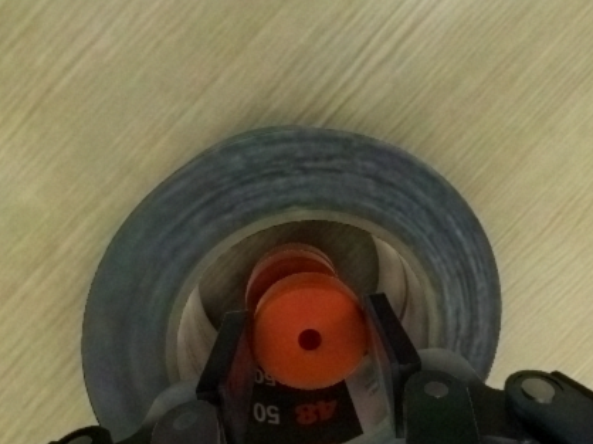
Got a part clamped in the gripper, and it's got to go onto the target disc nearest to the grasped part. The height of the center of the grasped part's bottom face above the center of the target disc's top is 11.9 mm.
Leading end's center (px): [309, 321]
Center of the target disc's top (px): [296, 305]
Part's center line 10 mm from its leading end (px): [309, 339]
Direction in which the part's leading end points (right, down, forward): [-0.02, -0.19, 0.98]
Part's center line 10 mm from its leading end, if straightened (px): [314, 338]
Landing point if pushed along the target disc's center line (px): [303, 304]
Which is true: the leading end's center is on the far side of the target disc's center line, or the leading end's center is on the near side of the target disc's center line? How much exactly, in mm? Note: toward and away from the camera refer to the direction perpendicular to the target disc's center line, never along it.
Far side, 0.8 mm
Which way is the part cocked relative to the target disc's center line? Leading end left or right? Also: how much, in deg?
Right, 8 deg
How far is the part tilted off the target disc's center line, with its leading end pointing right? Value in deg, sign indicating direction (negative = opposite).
8
